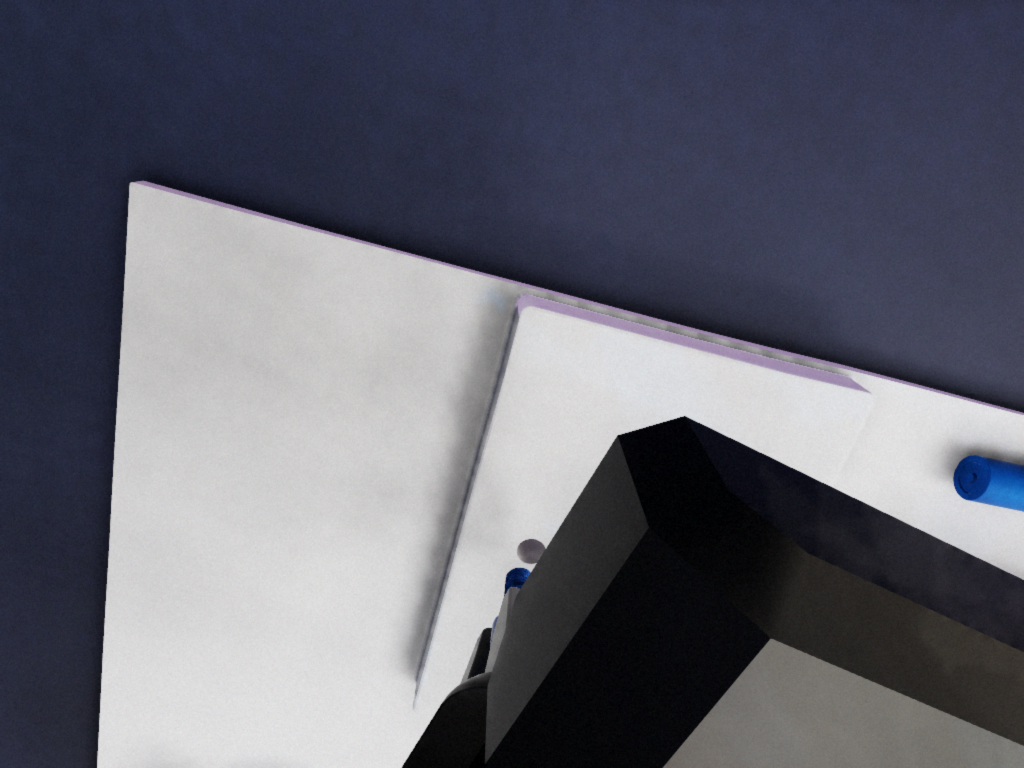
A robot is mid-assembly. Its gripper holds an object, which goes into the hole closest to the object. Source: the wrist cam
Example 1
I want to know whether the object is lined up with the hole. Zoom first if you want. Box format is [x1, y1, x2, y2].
[460, 510, 560, 610]
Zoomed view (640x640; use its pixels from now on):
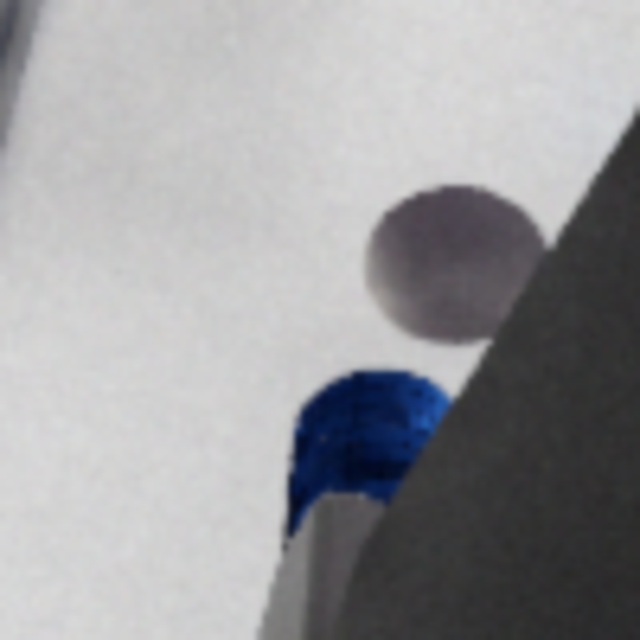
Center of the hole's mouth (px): (456, 266)
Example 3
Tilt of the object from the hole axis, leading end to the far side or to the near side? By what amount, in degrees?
Near side, 1°
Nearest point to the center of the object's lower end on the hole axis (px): (466, 445)
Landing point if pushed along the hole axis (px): (374, 256)
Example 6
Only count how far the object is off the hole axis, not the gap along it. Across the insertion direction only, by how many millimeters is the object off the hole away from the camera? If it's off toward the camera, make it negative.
-1 mm
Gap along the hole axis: 14 mm
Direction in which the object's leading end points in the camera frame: [0.06, -0.37, 0.93]
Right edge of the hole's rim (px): (548, 262)
